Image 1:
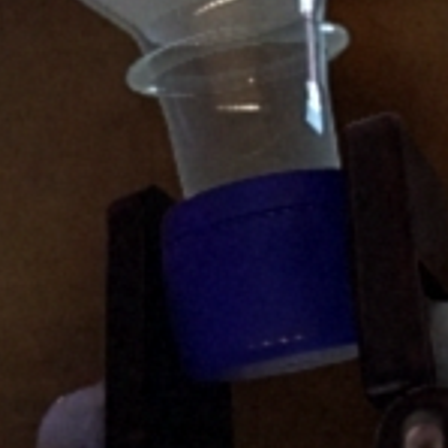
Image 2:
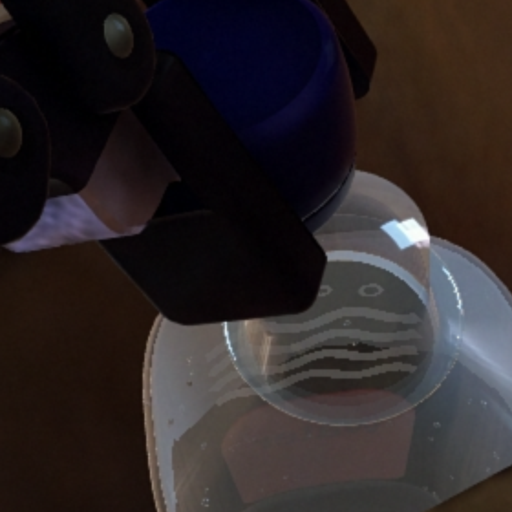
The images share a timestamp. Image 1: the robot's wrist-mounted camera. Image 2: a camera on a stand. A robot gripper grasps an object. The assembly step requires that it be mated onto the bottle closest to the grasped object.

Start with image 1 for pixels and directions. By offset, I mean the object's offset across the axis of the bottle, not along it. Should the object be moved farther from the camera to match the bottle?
Yes
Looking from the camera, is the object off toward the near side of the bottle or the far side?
Near side
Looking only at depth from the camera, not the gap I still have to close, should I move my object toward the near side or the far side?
Toward the far side.
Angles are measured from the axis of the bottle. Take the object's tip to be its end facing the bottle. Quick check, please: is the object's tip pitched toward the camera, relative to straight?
No
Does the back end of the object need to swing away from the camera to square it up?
Yes
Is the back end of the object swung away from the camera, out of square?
No
